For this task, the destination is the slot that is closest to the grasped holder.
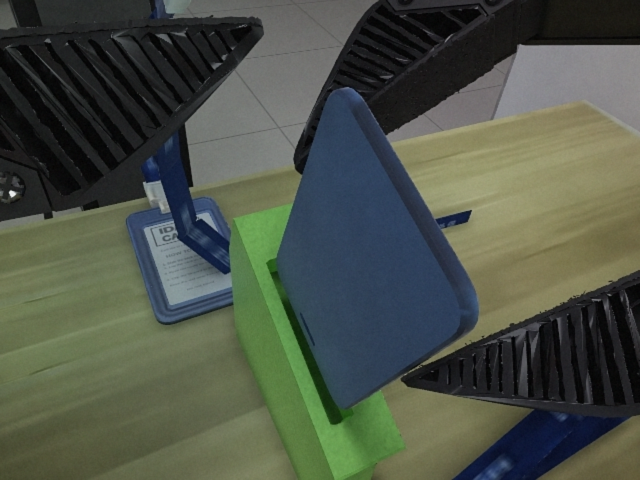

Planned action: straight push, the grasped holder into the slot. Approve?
Yes. It's lined up and straight, so push it straight in.
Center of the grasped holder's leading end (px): [309, 332]
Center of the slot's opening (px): [307, 334]
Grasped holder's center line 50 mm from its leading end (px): [338, 286]
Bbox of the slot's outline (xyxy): [265, 254, 355, 426]
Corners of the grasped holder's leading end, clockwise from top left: [276, 272], [286, 268], [345, 399], [333, 404]
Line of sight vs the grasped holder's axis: 21 degrees
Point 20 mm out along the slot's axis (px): [317, 320]
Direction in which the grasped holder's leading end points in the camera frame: [-0.21, 0.47, 0.86]
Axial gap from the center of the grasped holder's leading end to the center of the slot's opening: 1.9 mm
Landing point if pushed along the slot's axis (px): [308, 334]
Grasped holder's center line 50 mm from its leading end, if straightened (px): [338, 290]
